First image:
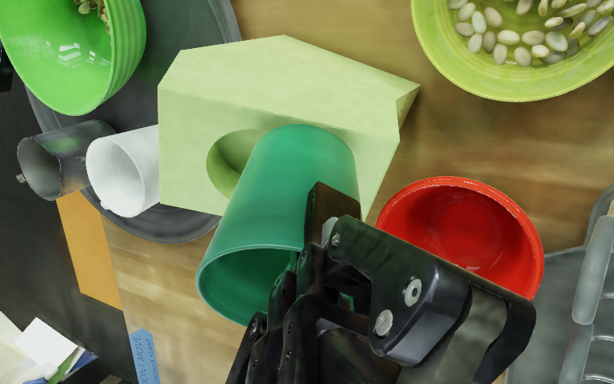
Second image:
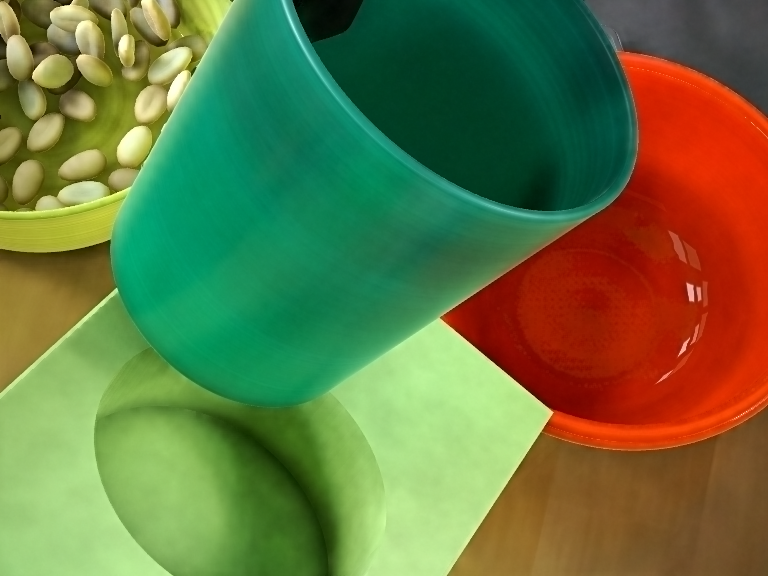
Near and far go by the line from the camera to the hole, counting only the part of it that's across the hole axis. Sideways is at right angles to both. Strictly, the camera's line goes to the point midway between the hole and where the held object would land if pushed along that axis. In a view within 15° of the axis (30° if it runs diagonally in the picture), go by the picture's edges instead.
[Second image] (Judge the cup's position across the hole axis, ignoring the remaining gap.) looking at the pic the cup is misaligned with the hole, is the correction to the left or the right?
to the right
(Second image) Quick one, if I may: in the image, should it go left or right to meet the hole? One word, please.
right
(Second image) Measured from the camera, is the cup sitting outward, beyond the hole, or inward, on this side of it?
Outward
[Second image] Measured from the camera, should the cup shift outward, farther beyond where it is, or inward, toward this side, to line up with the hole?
Inward
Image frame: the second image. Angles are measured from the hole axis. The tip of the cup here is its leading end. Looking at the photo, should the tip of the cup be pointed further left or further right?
It should be pointed further right.
